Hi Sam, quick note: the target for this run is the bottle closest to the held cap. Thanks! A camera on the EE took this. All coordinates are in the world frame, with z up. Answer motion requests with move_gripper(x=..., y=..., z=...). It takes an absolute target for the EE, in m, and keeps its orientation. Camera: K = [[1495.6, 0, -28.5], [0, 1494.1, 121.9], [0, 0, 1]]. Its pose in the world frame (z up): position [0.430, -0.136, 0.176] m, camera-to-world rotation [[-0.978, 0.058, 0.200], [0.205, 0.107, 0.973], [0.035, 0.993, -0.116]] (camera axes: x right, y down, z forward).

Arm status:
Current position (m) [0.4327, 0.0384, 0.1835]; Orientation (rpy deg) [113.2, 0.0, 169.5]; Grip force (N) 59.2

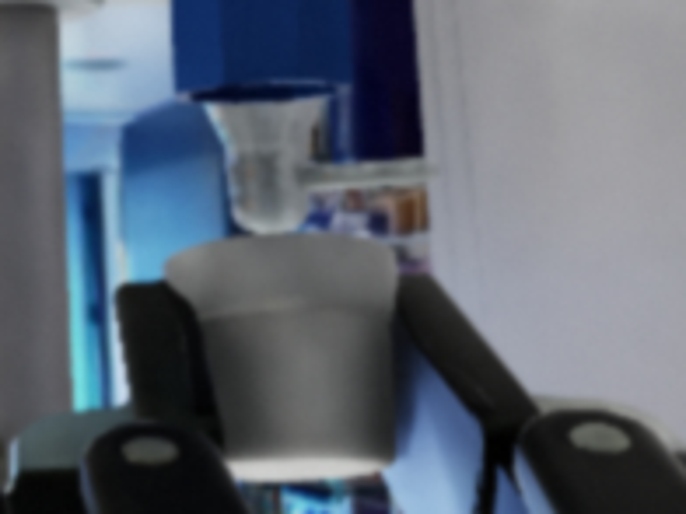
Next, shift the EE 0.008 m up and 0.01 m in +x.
move_gripper(x=0.4427, y=0.0384, z=0.1915)
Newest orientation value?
[113.2, 0.0, 169.5]
